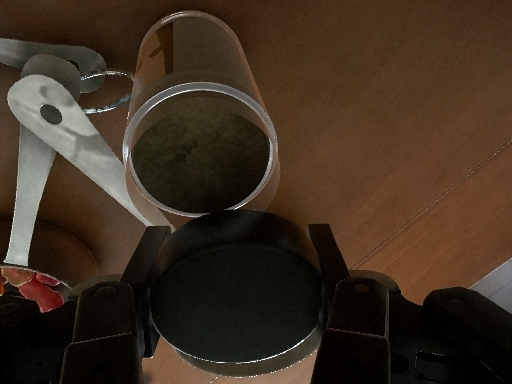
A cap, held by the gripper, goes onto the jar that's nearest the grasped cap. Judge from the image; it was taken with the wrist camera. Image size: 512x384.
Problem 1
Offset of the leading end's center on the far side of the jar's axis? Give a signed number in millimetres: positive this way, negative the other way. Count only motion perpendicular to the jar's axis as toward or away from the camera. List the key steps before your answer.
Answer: Leading end at (237, 274), jar at (202, 160)
Gap along the axis ≈ 20.8 mm
Pushed straight on, it lands at (229, 226)
Its miss has a component of 69.1 px away from the camera
Scale that way ≈ 2.79 px/mm
Offset = 69.1 / 2.79 = 24.8 mm
=> 24.8
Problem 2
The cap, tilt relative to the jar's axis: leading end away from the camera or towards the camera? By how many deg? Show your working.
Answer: If it were straight, the cap would be seen about 45° from end-on
It's seen about 45° from end-on
Its tail end leans 45 - 45 = 0°
=> 0°
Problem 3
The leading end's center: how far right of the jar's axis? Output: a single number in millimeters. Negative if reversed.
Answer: 5.0
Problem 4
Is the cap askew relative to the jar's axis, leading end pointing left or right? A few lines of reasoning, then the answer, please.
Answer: Leading end at (237, 274)
10 mm back along its center line: (238, 302)
If it were straight, that would be at (241, 302)
The difference has a component of 3.1 px left
At about 3.94 px/mm, that's 3.1 / 3.94 = 0.8 mm
Its tail end leans asin(0.8 / 10) = 5° that way, so its leading end points right
=> Right
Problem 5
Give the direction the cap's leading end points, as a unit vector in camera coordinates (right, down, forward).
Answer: [-0.07, -0.57, 0.82]
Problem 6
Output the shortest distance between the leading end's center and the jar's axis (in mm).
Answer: 25.3 mm
